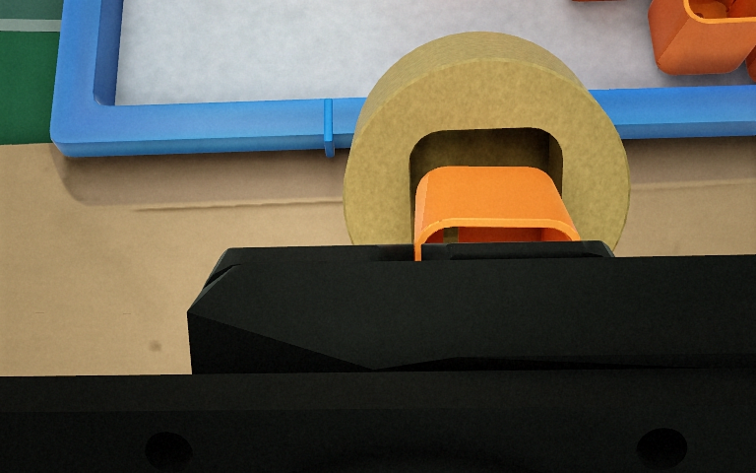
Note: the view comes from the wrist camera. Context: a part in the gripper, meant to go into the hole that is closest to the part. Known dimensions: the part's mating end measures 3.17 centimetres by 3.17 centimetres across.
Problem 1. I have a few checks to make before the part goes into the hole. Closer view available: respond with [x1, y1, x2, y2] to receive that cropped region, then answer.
[310, 20, 650, 360]
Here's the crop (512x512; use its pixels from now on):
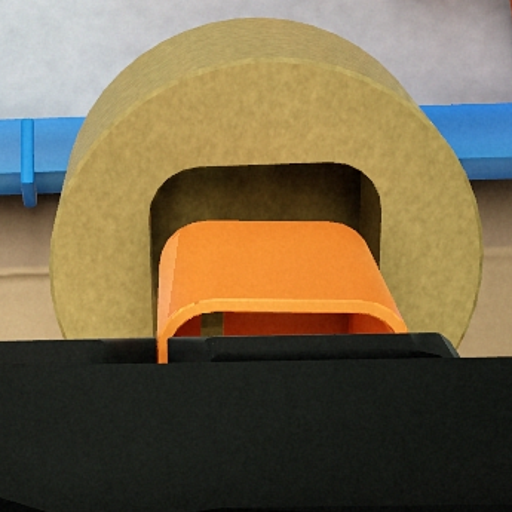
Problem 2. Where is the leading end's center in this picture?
[262, 315]
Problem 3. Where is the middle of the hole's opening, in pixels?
[264, 274]
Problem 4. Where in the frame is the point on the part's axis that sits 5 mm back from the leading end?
[264, 328]
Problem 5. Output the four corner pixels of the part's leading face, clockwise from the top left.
[161, 217], [371, 218], [357, 408], [159, 406]
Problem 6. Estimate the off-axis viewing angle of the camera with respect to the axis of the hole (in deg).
21 degrees
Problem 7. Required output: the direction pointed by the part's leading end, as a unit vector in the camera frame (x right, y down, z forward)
[0.05, -0.38, 0.93]
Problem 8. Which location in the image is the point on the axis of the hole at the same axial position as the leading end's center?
[266, 284]
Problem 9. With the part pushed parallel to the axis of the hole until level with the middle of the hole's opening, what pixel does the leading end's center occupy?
[260, 305]
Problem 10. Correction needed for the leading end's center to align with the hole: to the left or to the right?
Right
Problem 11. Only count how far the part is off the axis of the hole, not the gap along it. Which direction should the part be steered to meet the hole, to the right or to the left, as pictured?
It should be steered to the right.
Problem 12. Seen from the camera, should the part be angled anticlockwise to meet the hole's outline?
Yes
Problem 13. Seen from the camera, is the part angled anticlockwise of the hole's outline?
No
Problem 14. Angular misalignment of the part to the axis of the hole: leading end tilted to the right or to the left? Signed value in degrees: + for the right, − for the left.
0
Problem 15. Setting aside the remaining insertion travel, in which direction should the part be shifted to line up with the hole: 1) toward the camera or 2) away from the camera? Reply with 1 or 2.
1
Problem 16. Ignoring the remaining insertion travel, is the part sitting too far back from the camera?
Yes.
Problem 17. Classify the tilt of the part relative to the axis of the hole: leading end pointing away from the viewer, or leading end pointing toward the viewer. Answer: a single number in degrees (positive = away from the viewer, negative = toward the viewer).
1
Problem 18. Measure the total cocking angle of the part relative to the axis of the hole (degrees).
1 degree
